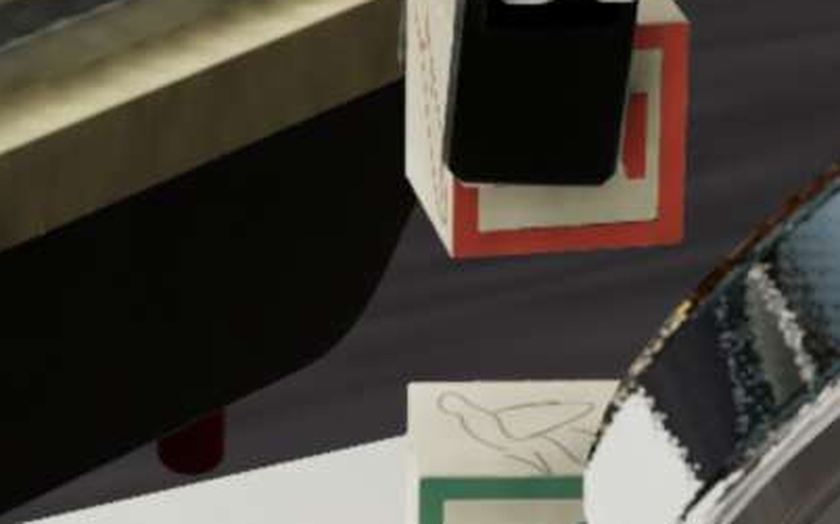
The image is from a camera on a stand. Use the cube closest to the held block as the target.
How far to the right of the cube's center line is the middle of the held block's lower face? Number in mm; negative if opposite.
1.4

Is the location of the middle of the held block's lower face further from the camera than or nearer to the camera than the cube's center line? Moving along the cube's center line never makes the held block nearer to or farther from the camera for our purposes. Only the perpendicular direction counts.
nearer

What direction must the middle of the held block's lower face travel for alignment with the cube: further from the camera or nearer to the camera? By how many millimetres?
1.7 mm further

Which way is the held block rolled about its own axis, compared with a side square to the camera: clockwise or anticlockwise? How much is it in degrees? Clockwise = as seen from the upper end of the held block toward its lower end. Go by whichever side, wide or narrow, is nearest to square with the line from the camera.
12.8 deg anticlockwise

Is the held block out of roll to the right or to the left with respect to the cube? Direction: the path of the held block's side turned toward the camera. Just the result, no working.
right

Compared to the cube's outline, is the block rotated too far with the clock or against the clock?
against

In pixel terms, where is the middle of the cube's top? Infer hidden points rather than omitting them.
(526, 426)

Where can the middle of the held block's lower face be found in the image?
(541, 208)

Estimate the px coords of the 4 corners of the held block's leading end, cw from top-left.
(404, 174), (627, 159), (683, 244), (451, 259)

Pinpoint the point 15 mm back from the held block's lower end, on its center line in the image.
(543, 98)

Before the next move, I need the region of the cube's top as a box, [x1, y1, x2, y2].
[406, 378, 651, 477]

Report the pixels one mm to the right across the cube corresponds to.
7.7

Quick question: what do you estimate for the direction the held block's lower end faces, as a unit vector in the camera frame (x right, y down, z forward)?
[0.02, 0.92, 0.38]

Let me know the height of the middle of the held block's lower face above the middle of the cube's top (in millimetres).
31.4

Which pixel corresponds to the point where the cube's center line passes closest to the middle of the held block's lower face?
(530, 203)

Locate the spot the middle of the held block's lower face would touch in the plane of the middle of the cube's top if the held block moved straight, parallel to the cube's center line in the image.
(536, 432)
